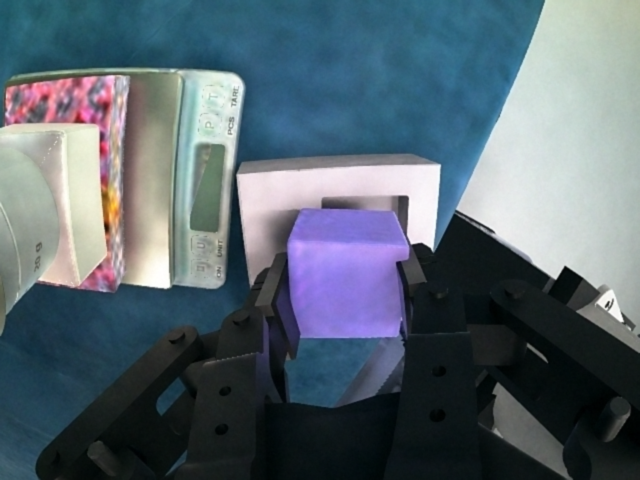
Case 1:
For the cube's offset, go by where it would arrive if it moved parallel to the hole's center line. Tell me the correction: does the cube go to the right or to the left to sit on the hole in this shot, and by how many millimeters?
To the right, 9.5 millimeters

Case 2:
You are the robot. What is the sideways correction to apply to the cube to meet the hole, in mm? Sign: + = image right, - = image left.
+9.5 mm

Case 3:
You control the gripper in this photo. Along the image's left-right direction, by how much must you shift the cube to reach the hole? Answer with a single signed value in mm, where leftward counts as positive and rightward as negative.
-9.5 mm

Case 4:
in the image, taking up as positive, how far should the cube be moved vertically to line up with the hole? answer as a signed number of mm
+2.6 mm

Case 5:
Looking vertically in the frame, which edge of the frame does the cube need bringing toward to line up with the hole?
The top edge

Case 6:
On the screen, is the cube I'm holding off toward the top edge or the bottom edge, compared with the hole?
bottom

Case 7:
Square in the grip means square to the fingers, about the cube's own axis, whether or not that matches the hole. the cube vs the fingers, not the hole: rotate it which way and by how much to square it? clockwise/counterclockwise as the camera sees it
counterclockwise, 10°

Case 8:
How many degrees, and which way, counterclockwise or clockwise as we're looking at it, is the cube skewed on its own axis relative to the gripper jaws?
10 degrees clockwise

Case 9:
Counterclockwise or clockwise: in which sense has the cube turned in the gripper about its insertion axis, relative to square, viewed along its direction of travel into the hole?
Clockwise

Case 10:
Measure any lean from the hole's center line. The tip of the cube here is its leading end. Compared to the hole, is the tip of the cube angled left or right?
Right.

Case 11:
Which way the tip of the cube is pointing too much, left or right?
It points too much to the right.

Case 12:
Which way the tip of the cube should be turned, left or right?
It should be turned to the left.
